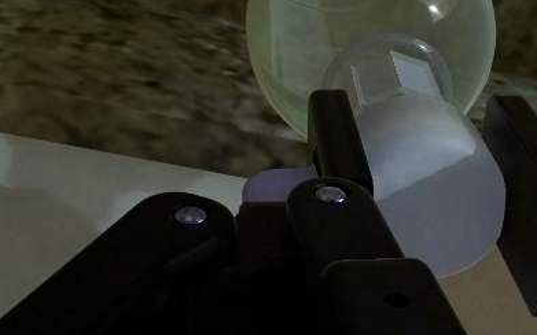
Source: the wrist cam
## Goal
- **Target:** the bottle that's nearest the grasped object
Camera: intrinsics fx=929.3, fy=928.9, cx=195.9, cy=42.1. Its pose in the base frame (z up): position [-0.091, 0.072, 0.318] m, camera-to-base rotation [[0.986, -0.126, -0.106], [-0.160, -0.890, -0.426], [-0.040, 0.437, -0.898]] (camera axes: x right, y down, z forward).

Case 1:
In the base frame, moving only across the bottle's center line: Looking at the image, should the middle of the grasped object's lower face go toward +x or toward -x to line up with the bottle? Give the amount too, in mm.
0.0 mm
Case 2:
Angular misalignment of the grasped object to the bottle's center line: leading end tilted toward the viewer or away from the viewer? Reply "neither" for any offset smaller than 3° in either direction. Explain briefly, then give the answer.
Leading end at (408, 165)
10 mm back along its center line: (418, 188)
If it were straight, that would be at (418, 196)
The difference has a component of 7.5 px toward the viewer
At about 4.68 px/mm, that's 7.5 / 4.68 = 1.6 mm
Its rear end leans asin(1.6 / 10) = 9° that way, so its leading end points away from the viewer
=> away
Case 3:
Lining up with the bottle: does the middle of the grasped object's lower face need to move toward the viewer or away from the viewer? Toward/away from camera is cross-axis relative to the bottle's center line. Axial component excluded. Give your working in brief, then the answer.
Leading end at (408, 165), bottle at (398, 136)
Gap along the axis ≈ 12.8 mm
Pushed straight on, it lands at (398, 129)
Its miss has a component of 6.8 px toward the viewer
Scale that way ≈ 4.28 px/mm
Offset = 6.8 / 4.28 = 1.6 mm
=> away
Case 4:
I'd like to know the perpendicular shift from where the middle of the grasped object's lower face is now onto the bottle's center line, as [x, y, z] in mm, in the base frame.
[0.0, -1.6, 0.0]
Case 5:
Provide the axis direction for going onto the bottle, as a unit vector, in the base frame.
[0.00, 0.00, -1.00]
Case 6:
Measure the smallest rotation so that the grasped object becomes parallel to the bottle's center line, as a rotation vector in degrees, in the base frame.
[10, -1, 0]
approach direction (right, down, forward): [0.04, -0.44, 0.90]
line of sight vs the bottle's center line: 33°
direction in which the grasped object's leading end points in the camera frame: [0.05, -0.28, 0.96]
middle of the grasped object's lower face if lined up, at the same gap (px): (409, 172)
